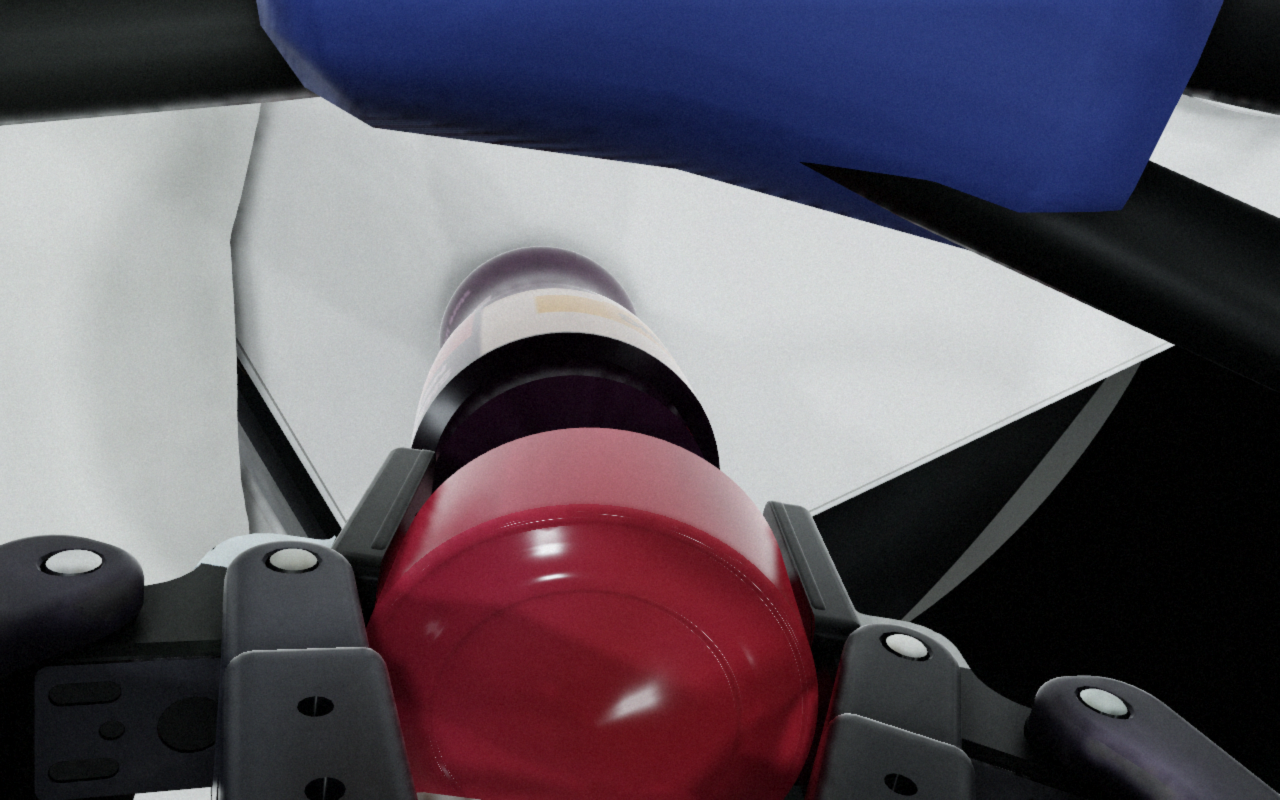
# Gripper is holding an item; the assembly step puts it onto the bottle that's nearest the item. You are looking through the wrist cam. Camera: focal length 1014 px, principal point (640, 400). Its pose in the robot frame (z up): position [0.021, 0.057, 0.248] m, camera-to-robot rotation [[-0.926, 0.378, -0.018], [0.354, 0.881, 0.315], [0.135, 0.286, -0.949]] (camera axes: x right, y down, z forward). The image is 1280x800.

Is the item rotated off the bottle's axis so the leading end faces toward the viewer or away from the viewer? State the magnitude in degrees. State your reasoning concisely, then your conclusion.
Leading end at (591, 608)
20 mm back along its center line: (586, 710)
If it were straight, that would be at (607, 698)
The difference has a component of 8.4 px away from the viewer
At about 8.05 px/mm, that's 8.4 / 8.05 = 1.0 mm
Its rear end leans asin(1.0 / 20) = 3° that way, so its leading end points toward the viewer
So: 3° toward
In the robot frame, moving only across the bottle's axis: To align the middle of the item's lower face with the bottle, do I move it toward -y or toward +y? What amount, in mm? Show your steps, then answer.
Move to the right ≈ -0.3 mm, along [-0.98, 0.22, 0.00]
Move away from the viewer ≈ -3.4 mm, along [0.22, 0.98, 0.00]
y: -0.3 × 0.22 + -3.4 × 0.98 = -3.4 mm
So: 3.4 mm -y
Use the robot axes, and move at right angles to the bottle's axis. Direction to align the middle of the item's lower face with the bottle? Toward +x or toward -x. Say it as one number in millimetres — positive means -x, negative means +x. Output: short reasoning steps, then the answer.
Move to the right ≈ -0.3 mm, along [-0.98, 0.22, 0.00]
Move away from the viewer ≈ -3.4 mm, along [0.22, 0.98, 0.00]
x: -0.3 × -0.98 + -3.4 × 0.22 = -0.5 mm
So: 0.5
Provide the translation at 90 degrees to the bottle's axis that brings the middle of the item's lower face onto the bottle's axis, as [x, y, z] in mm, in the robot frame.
[-0.5, -3.4, 0.0]
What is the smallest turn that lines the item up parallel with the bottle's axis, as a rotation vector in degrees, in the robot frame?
[1, -8, 0]
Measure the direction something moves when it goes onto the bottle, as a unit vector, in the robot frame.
[0.00, 0.00, -1.00]
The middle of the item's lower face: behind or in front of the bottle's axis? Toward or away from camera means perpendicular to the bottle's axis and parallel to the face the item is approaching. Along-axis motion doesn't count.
Behind
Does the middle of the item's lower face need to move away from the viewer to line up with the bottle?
No
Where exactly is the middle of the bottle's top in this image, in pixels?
(571, 514)
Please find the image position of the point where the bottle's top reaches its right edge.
(713, 486)
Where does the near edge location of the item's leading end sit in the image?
(556, 428)
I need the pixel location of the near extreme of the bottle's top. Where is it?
(546, 376)
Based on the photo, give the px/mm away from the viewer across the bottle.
6.3
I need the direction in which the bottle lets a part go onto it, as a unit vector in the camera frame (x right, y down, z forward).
[-0.13, -0.29, 0.95]
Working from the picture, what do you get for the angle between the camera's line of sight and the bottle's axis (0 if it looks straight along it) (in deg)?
23
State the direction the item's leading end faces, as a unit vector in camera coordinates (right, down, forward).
[-0.02, -0.35, 0.93]
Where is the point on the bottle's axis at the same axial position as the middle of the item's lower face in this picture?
(584, 585)
